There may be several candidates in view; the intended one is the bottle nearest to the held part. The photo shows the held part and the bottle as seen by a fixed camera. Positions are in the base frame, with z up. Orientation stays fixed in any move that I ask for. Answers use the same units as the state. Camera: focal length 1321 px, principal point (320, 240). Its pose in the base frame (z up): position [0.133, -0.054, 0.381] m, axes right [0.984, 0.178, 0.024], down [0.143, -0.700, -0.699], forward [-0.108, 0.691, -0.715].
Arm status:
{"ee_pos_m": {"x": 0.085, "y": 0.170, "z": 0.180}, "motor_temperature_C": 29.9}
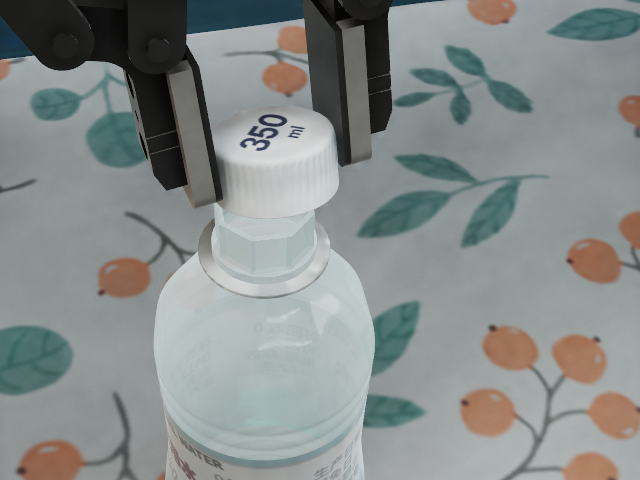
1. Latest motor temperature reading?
29.9 C
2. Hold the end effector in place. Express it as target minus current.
{"x": 0.000, "y": 0.000, "z": 0.000}
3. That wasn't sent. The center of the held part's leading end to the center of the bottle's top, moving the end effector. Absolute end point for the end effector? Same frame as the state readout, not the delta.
{"x": 0.082, "y": 0.170, "z": 0.174}
